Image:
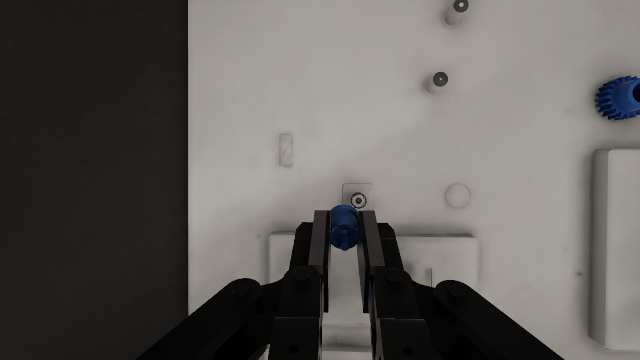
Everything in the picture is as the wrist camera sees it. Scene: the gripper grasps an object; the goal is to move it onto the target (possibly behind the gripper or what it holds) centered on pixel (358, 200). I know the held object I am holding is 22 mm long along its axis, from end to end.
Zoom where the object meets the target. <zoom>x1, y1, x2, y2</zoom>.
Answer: <zoom>300, 170, 400, 270</zoom>
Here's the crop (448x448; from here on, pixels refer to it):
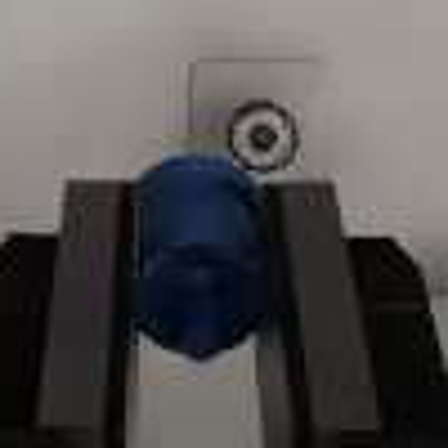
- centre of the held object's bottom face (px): x=194, y=212
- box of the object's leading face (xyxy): [123, 151, 266, 272]
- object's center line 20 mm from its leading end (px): x=199, y=332
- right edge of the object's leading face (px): x=267, y=212
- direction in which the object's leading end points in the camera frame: [0.04, -0.45, 0.89]
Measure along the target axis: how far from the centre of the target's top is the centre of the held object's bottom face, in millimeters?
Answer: Can't tell exactly from nearly end-on: roughly 17 to 39 mm. A look from the side would settle it.
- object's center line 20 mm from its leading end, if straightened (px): x=193, y=238
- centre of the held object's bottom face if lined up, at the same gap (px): x=274, y=163
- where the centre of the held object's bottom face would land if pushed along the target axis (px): x=196, y=180
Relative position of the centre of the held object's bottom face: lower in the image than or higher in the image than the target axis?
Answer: lower
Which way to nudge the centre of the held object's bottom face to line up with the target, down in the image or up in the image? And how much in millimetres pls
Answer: up, 5.0 mm
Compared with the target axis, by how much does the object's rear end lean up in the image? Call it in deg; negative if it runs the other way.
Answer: -26
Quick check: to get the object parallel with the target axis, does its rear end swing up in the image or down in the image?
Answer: up
